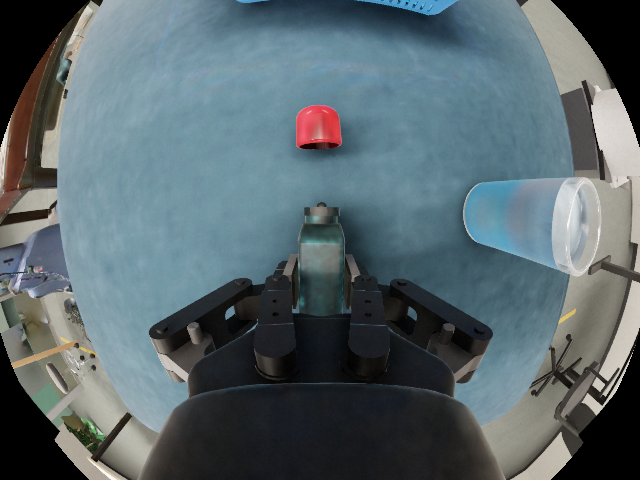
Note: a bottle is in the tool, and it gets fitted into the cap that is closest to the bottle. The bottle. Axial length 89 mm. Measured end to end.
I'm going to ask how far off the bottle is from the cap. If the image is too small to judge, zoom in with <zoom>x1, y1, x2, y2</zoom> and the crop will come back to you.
<zoom>190, 100, 440, 350</zoom>
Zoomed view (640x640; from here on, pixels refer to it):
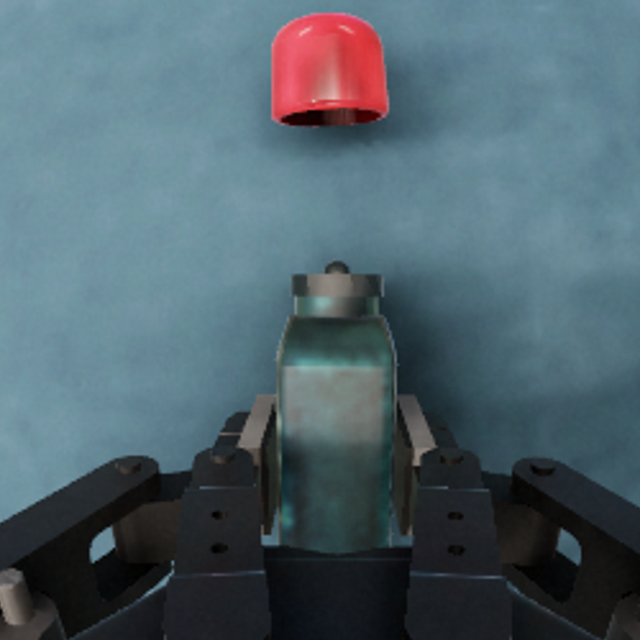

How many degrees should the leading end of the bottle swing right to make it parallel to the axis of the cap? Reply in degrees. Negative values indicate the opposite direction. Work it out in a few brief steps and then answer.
Leading end at (337, 260)
50 mm back along its center line: (335, 454)
If it were straight, that would be at (346, 446)
The difference has a component of 10.3 px left
At about 3.77 px/mm, that's 10.3 / 3.77 = 2.7 mm
Its back end leans asin(2.7 / 50) = 3° that way, so its leading end points right
Answer: -3

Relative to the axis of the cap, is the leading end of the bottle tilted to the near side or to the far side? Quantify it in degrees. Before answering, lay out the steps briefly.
If it were straight, the bottle would be seen about 94° from end-on
It's seen about 87° from end-on
Its back end leans 94 - 87 = 7° to the near side, so its leading end points to the far side
Answer: far side, 7 deg

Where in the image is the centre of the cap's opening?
(330, 117)

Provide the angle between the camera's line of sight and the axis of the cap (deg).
80 deg

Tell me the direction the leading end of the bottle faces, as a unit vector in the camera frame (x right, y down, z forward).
[0.01, -0.99, -0.11]

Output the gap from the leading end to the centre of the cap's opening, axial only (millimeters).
35.6 mm

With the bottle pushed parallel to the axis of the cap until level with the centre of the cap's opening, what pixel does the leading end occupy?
(330, 120)
